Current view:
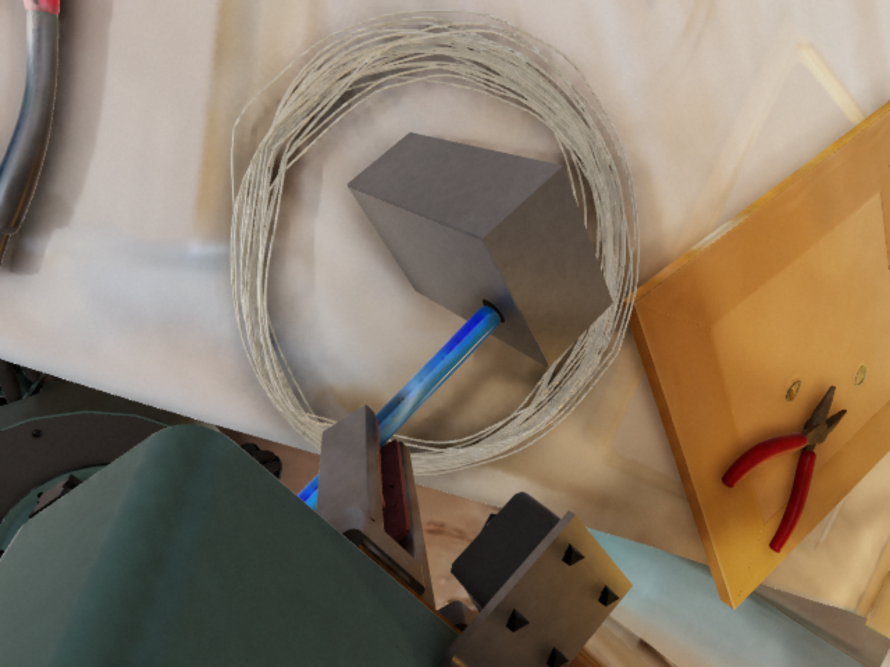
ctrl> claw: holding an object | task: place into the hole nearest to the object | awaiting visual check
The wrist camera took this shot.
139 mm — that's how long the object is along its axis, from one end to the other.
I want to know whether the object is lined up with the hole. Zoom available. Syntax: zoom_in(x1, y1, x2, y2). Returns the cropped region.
zoom_in(420, 280, 560, 420)
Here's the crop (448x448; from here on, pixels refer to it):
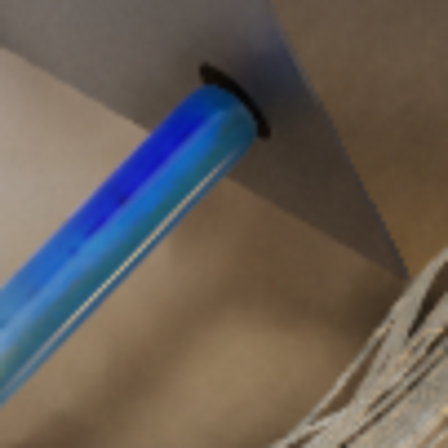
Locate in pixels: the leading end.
(236, 104)
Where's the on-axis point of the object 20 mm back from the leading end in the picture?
(111, 231)
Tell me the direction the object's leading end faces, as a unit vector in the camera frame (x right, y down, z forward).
[0.69, -0.69, 0.22]
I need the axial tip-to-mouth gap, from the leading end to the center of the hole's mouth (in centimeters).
0.14
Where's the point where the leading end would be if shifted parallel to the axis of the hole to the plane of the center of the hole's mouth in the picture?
(245, 96)
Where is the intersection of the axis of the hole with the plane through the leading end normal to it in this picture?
(226, 110)
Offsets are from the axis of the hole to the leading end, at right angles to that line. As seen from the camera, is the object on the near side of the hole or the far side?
near
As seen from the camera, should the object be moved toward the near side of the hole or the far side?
far
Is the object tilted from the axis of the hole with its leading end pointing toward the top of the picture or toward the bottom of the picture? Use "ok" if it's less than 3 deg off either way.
ok
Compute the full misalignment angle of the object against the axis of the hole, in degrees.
1.9
